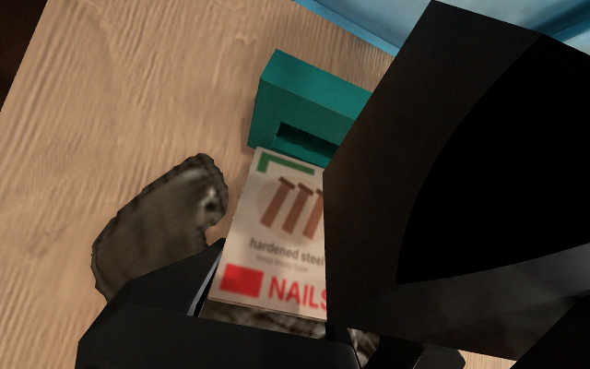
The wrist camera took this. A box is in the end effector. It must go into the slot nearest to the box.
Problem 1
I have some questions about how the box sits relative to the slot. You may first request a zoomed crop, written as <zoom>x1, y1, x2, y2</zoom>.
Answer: <zoom>180, 49, 500, 369</zoom>
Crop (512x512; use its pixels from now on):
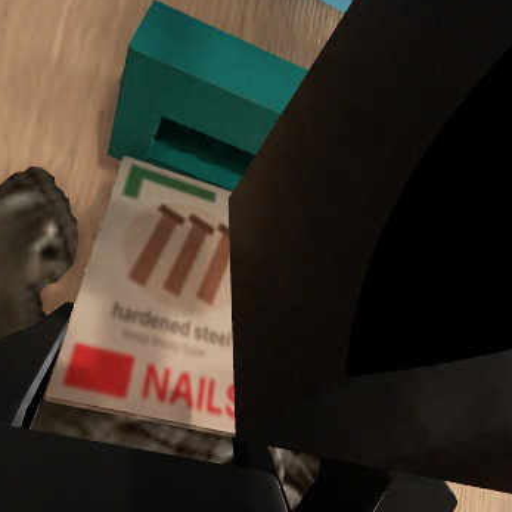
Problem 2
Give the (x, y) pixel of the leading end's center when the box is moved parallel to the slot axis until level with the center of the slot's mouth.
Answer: [192, 182]
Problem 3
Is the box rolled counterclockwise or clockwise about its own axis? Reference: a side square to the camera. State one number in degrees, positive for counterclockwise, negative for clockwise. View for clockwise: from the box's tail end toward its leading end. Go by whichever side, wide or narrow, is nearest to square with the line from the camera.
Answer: -13
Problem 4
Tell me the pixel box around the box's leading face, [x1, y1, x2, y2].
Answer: [113, 153, 268, 227]
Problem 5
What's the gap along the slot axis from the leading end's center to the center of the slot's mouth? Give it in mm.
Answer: 6.9 mm
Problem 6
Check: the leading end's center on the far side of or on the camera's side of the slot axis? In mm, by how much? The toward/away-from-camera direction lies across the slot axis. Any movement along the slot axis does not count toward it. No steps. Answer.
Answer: far side, 16.7 mm
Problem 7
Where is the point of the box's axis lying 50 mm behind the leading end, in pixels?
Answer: [170, 298]
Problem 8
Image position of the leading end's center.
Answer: [189, 194]
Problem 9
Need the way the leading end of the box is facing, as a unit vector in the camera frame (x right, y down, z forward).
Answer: [0.15, -0.84, 0.52]
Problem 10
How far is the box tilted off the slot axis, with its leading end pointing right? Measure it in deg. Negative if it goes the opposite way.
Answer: -5
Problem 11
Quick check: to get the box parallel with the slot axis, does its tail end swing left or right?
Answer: left
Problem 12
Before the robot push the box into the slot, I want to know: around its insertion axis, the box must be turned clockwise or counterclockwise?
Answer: Counterclockwise
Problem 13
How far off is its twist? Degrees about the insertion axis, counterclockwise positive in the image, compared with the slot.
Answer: -2
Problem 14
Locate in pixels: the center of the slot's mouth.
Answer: [227, 167]
